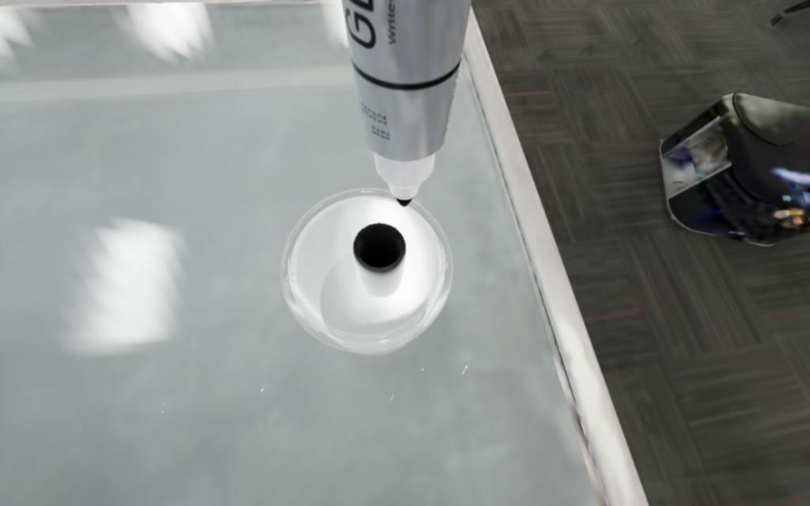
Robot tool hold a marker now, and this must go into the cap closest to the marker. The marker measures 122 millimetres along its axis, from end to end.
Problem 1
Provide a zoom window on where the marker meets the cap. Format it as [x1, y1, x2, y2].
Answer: [300, 130, 480, 310]
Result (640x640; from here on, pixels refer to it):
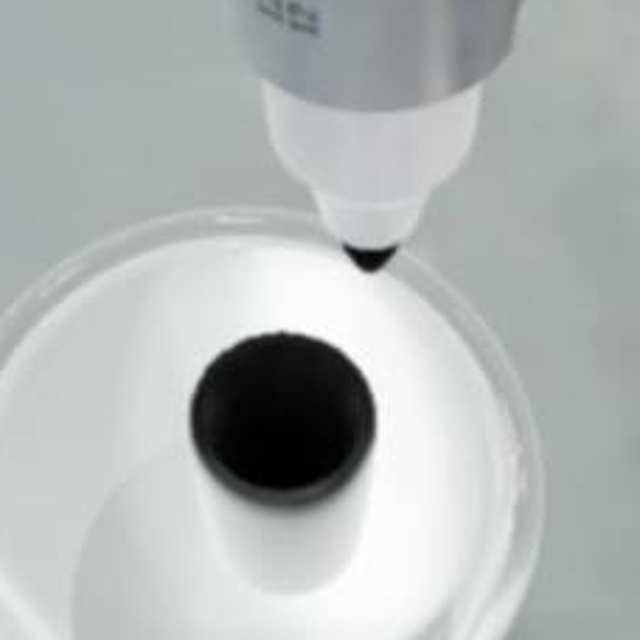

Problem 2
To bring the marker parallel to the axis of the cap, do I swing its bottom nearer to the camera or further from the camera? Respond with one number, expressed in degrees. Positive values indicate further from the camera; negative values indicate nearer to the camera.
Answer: 5

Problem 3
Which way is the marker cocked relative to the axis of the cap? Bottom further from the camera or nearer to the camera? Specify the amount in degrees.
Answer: nearer, 5 degrees

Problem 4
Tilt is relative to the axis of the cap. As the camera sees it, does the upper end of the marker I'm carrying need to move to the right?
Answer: Yes

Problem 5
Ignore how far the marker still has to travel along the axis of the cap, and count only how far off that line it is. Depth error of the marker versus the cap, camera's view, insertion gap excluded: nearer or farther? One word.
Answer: farther

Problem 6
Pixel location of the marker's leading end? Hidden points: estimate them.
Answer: (370, 265)

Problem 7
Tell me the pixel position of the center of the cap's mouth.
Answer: (283, 414)

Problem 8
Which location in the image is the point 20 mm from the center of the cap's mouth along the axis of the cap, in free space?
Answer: (278, 307)

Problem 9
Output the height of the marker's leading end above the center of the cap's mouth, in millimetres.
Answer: 14.1 mm

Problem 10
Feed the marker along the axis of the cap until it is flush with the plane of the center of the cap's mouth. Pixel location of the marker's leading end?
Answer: (358, 345)

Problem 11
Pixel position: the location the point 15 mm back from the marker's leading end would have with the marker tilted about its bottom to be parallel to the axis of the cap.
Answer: (387, 142)

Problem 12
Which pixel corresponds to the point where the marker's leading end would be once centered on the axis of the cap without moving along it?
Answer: (280, 344)
